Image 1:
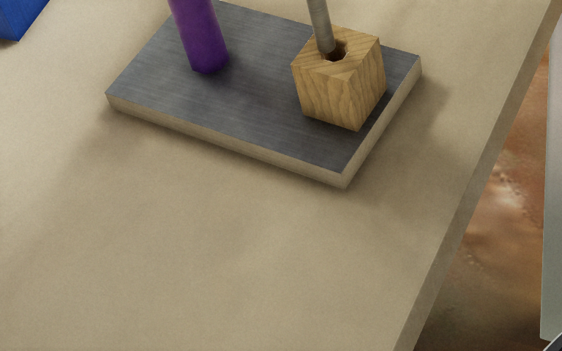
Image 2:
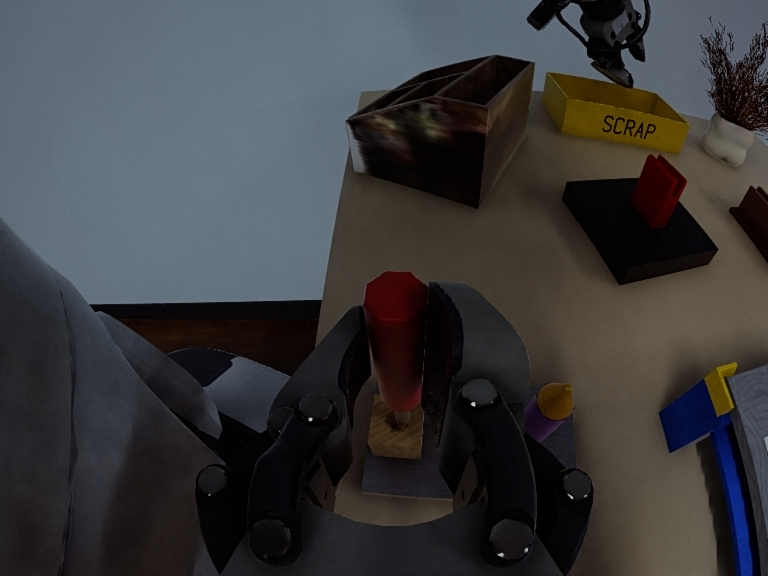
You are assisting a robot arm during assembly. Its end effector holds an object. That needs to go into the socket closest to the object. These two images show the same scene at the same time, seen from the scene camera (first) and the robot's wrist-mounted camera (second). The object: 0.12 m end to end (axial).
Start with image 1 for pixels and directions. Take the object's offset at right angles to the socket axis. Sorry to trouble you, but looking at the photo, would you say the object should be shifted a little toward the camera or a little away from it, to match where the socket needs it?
toward
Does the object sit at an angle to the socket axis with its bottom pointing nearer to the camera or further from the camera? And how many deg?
Nearer, 2°
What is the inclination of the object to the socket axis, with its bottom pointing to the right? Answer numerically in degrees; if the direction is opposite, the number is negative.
0
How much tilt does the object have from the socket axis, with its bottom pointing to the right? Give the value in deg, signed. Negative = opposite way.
0
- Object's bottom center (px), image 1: (326, 47)
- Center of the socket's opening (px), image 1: (334, 50)
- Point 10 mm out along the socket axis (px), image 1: (331, 34)
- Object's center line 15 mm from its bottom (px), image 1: (321, 23)
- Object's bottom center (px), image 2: (402, 418)
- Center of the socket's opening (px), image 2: (396, 420)
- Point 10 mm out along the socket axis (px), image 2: (395, 414)
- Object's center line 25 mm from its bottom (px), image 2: (402, 404)
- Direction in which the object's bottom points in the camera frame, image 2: [0.06, 0.60, 0.80]
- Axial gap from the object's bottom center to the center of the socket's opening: 0.13 cm
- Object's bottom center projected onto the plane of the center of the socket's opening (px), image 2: (402, 419)
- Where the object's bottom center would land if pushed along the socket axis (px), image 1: (327, 49)
